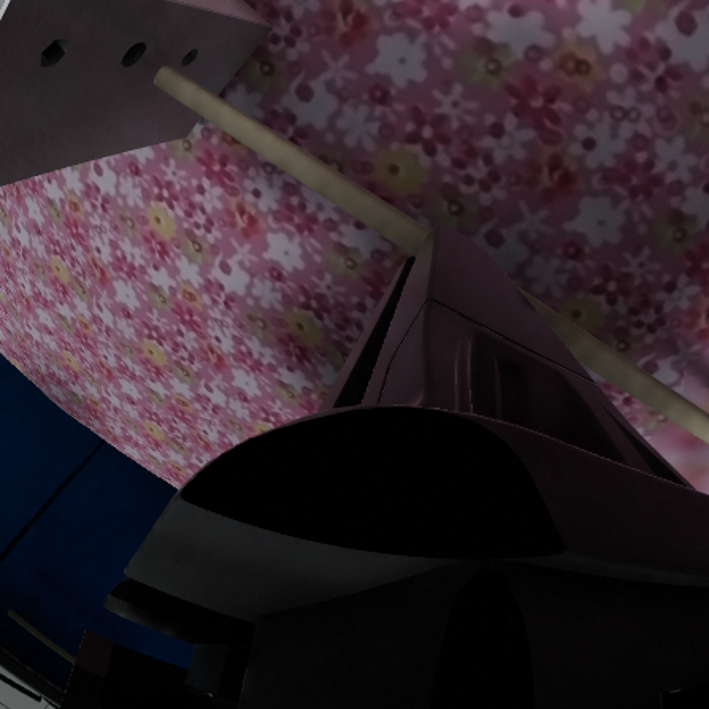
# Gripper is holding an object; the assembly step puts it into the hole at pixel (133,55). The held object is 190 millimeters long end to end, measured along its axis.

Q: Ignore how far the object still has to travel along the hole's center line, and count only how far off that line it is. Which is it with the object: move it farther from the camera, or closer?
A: Move it closer to the camera, 7 mm.

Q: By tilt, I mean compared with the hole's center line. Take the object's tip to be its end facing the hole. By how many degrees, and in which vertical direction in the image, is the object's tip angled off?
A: 11° down

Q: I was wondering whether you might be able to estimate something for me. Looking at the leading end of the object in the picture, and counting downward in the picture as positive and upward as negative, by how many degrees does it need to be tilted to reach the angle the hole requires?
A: -11°
